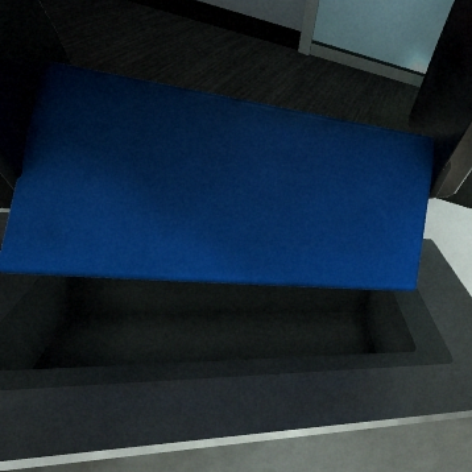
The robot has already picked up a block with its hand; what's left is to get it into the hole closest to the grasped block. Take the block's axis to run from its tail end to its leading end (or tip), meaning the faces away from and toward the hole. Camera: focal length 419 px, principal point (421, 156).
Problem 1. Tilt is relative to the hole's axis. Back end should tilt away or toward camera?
toward
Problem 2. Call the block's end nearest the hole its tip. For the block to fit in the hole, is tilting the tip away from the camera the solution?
Yes
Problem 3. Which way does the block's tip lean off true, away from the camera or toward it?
Toward
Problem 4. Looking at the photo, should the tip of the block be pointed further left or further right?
It should be pointed further right.
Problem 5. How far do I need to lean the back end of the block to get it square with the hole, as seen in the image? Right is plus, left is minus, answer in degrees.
-2°
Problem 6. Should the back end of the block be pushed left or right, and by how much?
Left, 2°
